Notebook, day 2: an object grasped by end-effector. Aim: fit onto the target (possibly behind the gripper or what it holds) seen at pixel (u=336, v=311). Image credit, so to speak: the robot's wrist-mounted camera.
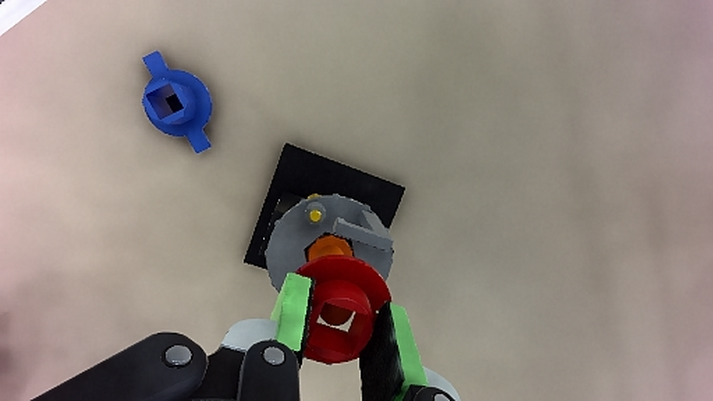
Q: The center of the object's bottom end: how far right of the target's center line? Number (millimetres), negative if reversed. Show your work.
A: Leading end at [335, 307], target at [336, 311]
Gap along the axis ≈ 0.4 mm
Pushed straight on, it lands at [335, 306]
Its miss has a component of 0.5 px left
Scale that way ≈ 2.77 px/mm
Offset = 0.5 / 2.77 = 0.2 mm
Answer: -0.2
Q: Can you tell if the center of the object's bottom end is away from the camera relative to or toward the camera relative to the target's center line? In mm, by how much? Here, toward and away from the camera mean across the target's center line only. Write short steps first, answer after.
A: Leading end at [335, 307], target at [336, 311]
Gap along the axis ≈ 0.4 mm
Pushed straight on, it lands at [335, 306]
Its miss has a component of 5.5 px toward the camera
Scale that way ≈ 2.56 px/mm
Offset = 5.5 / 2.56 = 2.1 mm
Answer: 2.1 mm toward
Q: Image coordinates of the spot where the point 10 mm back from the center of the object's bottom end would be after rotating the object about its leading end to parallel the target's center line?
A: [337, 320]
